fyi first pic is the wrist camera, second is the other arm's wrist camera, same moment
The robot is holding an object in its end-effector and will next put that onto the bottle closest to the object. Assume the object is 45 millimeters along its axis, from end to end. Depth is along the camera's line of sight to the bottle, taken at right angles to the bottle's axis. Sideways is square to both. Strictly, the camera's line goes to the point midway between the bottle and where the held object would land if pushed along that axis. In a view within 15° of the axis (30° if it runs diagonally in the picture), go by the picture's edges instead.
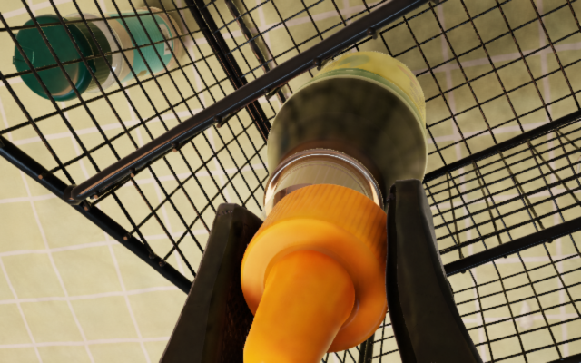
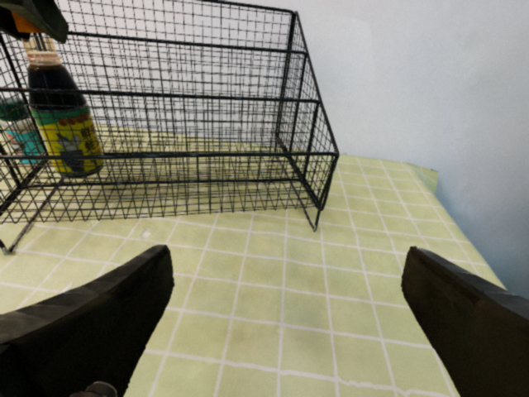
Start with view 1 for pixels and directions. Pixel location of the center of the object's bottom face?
(330, 249)

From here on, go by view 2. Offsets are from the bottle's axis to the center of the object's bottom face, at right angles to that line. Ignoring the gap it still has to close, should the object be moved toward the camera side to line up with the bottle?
No

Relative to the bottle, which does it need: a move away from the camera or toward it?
away

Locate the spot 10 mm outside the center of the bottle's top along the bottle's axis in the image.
(38, 42)

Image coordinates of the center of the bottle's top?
(42, 53)

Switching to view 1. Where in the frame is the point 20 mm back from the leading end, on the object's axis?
(309, 294)

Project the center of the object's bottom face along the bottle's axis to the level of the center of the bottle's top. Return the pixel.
(341, 215)

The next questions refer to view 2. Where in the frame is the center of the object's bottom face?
(38, 31)

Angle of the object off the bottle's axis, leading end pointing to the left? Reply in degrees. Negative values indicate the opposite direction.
-1.4

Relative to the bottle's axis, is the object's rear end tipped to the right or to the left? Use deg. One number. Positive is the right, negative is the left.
-1.4

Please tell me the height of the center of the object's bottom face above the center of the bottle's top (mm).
19.9 mm

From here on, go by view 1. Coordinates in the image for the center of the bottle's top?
(319, 211)

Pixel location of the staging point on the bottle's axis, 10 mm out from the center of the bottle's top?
(313, 227)

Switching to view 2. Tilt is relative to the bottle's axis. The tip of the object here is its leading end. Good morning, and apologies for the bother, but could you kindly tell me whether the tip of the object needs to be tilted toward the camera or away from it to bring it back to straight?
Away

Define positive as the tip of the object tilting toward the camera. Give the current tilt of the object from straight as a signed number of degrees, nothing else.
2.7

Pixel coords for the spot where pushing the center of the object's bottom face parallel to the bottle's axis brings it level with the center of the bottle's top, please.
(46, 54)

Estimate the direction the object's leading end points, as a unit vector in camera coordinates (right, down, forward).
[-0.05, 0.82, 0.57]
